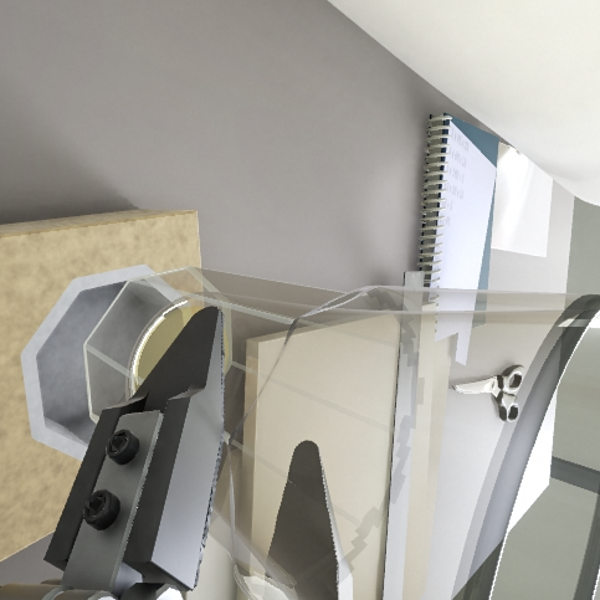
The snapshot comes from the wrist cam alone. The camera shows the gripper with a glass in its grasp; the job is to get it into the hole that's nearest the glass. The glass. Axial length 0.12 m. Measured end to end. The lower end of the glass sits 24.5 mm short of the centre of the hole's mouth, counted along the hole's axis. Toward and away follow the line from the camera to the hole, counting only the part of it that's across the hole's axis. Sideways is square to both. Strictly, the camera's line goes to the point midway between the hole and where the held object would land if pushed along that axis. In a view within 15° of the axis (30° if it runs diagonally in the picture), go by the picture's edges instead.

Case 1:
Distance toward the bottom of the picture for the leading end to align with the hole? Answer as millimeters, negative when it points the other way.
9.1
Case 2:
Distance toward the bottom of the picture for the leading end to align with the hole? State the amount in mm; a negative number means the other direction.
9.1
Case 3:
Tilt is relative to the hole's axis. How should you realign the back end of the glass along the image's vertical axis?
Tilt it up
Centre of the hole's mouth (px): (120, 363)
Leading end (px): (163, 353)
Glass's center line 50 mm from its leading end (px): (266, 404)
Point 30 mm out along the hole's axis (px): (167, 384)
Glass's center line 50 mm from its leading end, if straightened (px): (270, 393)
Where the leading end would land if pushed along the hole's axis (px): (126, 339)
